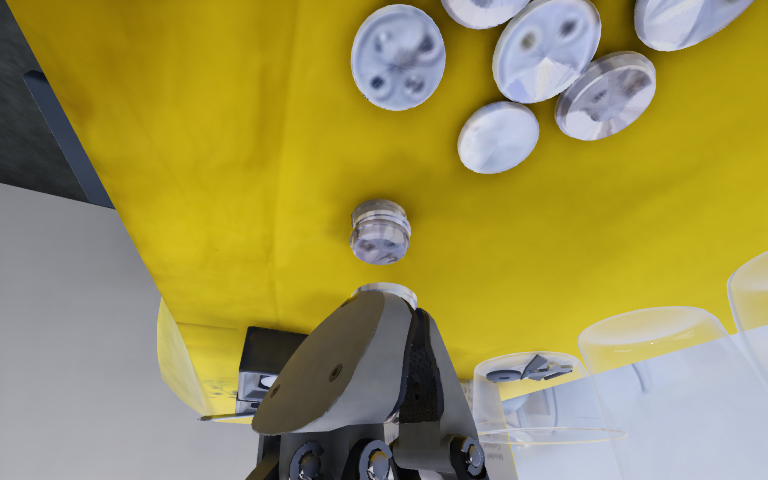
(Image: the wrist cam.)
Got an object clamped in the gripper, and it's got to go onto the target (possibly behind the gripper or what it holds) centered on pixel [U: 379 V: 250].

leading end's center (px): (383, 298)
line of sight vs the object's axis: 62°
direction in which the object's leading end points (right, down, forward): [0.03, -0.78, 0.63]
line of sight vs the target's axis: 53°
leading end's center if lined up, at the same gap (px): (377, 292)

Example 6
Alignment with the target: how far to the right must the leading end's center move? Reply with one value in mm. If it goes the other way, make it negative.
-2.4

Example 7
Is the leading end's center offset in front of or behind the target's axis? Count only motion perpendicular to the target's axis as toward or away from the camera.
behind

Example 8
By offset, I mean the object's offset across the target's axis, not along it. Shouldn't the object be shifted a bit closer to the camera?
Yes

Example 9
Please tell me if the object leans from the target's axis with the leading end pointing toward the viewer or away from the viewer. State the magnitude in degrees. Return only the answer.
away, 1°

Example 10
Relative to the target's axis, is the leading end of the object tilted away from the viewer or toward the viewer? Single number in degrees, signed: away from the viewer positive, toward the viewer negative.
1
